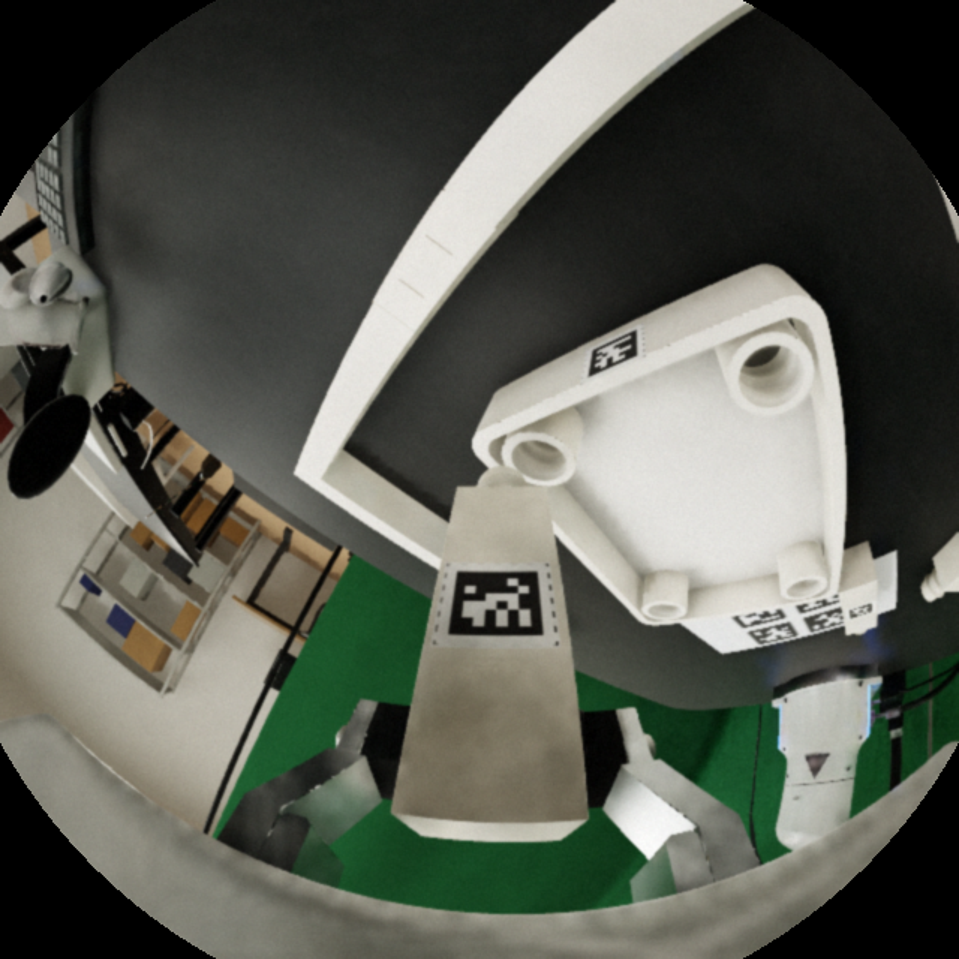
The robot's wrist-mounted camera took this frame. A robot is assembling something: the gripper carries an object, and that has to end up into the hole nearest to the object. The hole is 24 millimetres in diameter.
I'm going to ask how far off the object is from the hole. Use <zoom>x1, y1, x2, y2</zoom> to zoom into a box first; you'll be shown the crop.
<zoom>410, 370, 660, 620</zoom>
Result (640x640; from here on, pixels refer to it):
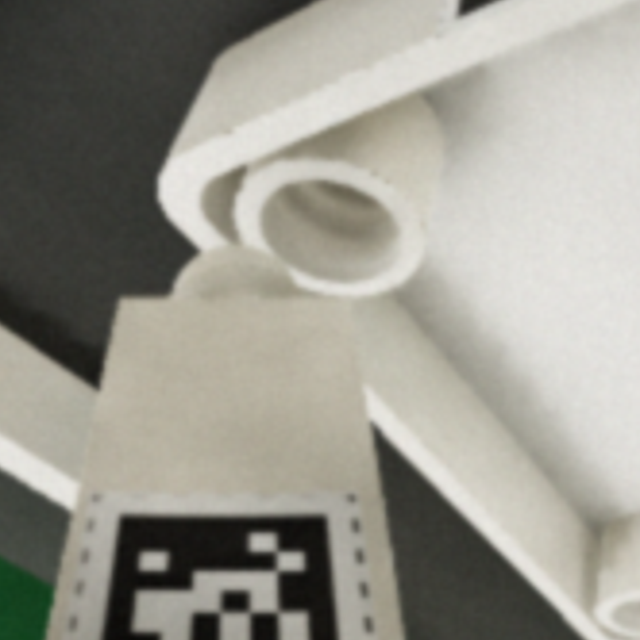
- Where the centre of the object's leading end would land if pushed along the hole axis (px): (260, 230)
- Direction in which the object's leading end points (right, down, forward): [0.06, -0.48, 0.87]

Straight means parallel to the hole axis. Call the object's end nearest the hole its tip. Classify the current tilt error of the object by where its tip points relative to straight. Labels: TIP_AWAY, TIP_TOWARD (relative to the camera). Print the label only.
TIP_AWAY
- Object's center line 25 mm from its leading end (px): (234, 386)
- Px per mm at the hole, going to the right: 6.0
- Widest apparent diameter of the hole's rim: 145 px
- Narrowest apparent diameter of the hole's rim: 98 px
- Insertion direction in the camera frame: [0.31, -0.74, 0.60]

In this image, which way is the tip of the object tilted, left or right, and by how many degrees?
Left, 10 degrees

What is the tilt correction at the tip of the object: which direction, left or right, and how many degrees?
Right, 10°
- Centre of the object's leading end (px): (236, 297)

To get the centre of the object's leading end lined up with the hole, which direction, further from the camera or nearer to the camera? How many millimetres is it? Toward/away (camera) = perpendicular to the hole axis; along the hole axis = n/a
Nearer, 4.6 mm

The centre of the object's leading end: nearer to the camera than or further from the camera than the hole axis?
Further
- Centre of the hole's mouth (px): (329, 233)
